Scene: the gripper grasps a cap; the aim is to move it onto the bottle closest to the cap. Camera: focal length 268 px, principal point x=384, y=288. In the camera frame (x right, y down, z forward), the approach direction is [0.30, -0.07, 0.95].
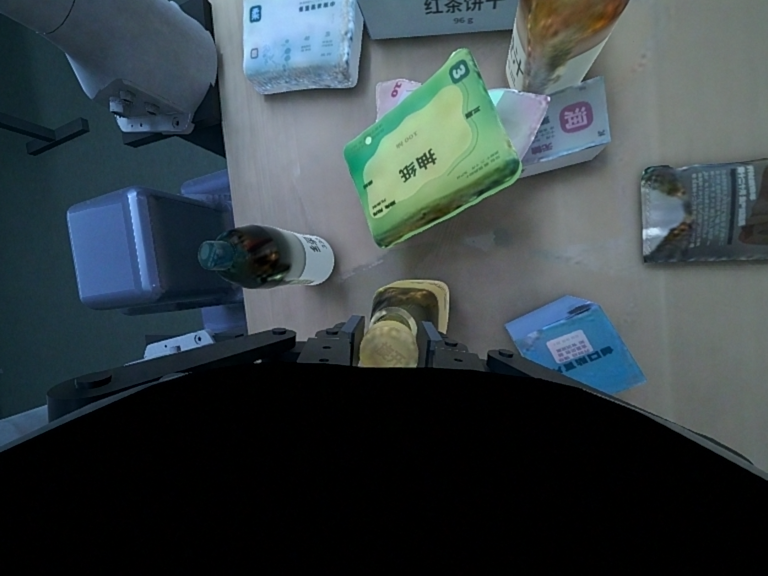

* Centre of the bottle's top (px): x=387, y=335
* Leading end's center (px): x=388, y=346
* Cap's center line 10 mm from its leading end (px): x=388, y=352
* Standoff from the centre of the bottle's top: 32 mm
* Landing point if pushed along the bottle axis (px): x=402, y=332
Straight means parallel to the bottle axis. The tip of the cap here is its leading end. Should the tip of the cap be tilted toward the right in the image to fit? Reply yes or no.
yes
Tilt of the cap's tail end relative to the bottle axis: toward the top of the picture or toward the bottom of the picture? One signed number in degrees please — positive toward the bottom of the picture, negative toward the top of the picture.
+3
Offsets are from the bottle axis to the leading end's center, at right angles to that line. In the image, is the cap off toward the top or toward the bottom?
Top
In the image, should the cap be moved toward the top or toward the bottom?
Bottom
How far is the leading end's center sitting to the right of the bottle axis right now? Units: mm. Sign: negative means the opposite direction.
+10
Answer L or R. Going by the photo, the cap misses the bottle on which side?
R
